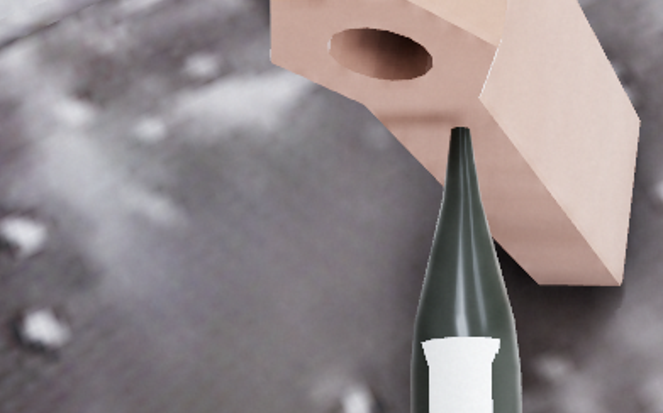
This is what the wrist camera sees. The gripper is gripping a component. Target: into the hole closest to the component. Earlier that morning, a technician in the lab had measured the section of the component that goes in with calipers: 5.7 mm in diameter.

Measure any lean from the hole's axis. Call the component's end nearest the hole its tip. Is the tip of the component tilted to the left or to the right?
The tip is tilted to the left.

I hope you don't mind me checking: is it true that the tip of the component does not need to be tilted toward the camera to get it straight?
Yes

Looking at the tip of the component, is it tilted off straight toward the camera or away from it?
Toward

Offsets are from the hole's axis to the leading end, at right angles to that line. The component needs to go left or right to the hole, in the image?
Left

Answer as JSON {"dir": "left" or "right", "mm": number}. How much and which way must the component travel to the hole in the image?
{"dir": "left", "mm": 7.2}

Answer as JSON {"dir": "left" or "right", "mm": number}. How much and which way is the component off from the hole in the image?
{"dir": "right", "mm": 7.2}

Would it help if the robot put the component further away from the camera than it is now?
No
